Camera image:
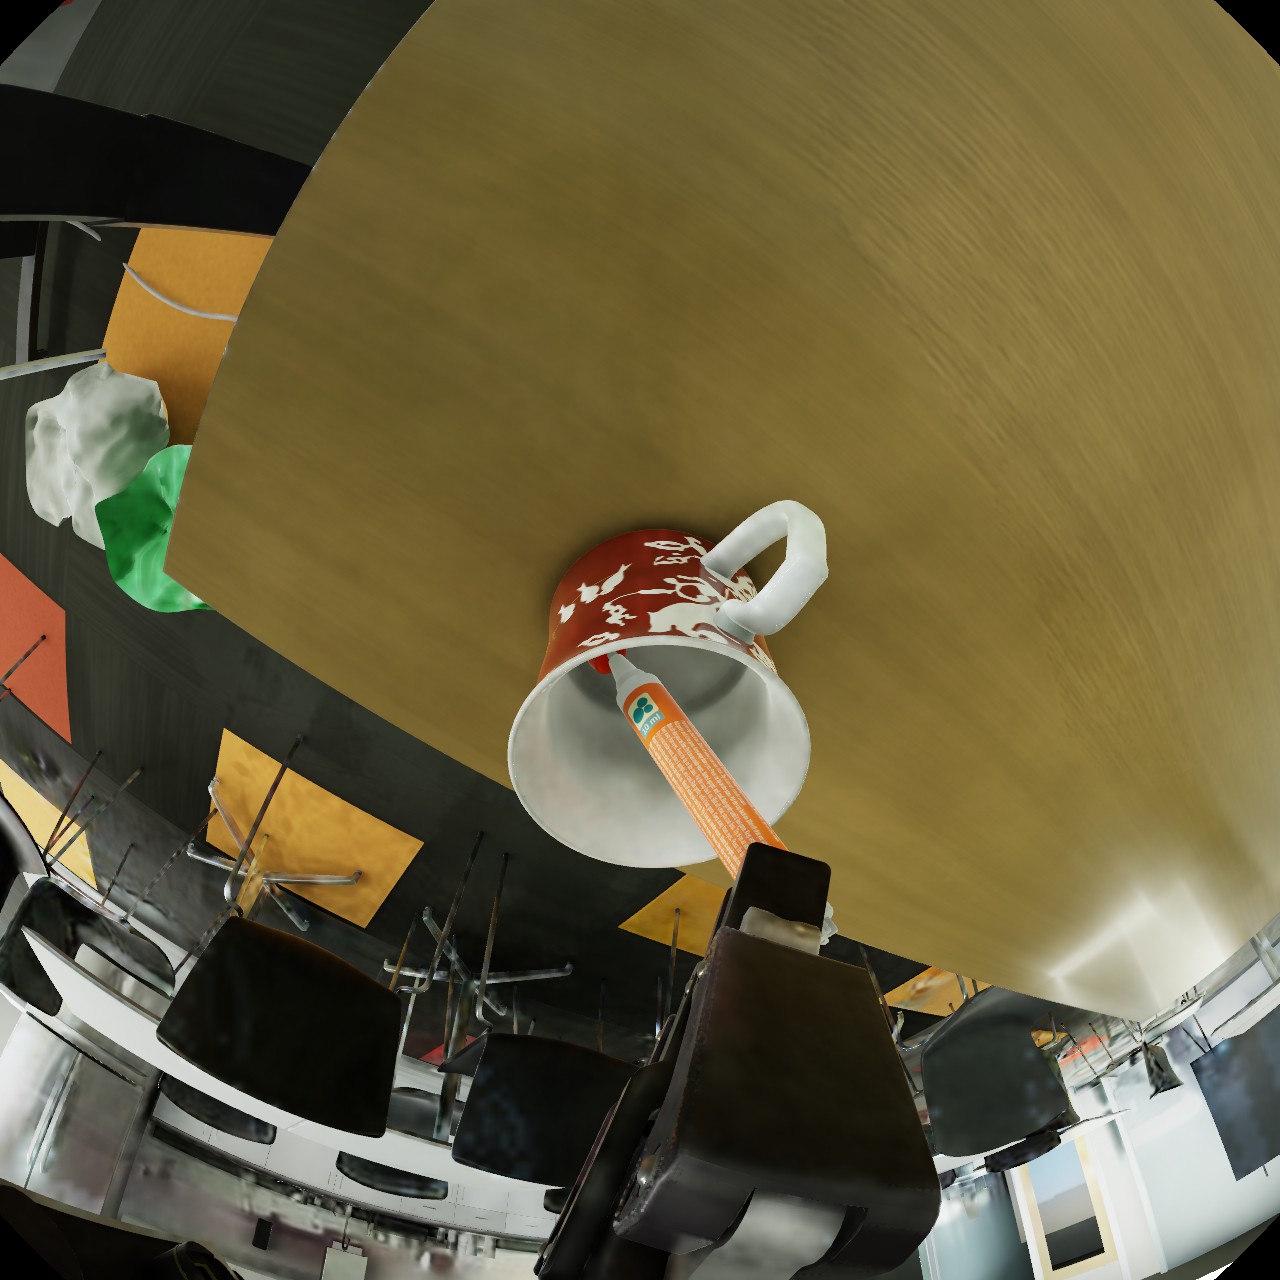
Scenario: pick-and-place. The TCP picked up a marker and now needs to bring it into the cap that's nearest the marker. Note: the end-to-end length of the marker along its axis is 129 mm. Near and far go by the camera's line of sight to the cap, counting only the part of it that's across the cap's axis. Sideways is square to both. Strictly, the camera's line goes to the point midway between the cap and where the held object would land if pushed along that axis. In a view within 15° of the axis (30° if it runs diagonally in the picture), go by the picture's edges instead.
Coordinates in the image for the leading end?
(610, 653)
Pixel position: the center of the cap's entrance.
(610, 657)
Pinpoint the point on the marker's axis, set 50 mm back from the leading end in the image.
(671, 739)
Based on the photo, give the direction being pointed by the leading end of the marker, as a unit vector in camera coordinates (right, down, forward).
[-0.42, -0.53, 0.74]
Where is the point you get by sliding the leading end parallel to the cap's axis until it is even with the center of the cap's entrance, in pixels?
(606, 650)
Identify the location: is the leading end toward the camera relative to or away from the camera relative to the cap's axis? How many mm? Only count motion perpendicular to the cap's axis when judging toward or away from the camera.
toward, 4.4 mm
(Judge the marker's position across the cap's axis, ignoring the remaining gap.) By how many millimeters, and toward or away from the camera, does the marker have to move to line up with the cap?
4.4 mm away from the camera.
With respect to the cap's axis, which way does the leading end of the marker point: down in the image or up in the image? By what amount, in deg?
up, 12 degrees
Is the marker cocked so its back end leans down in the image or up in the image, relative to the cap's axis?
down
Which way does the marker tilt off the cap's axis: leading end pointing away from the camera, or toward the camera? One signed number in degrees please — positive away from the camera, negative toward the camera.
9
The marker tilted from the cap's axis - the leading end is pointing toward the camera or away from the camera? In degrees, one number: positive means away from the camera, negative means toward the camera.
9
